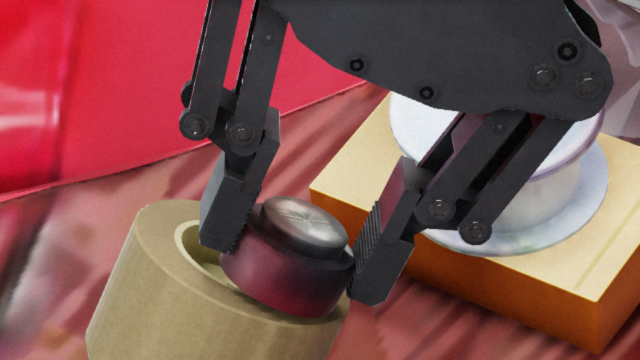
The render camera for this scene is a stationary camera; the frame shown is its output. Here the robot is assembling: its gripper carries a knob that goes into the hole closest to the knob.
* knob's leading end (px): (276, 282)
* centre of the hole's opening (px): (243, 260)
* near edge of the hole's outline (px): (232, 285)
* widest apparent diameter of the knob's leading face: 126 px
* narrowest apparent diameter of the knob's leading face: 50 px
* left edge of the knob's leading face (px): (219, 254)
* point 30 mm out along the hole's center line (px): (293, 150)
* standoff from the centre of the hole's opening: 1.9 mm
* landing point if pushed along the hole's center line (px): (273, 289)

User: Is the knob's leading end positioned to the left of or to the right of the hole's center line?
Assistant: right

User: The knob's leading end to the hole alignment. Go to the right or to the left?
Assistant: left

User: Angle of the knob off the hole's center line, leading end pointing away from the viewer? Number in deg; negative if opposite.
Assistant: 0

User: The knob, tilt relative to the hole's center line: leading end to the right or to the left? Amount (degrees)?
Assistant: left, 1 degree

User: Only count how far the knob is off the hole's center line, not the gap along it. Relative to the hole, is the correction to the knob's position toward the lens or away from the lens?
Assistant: Away from the lens
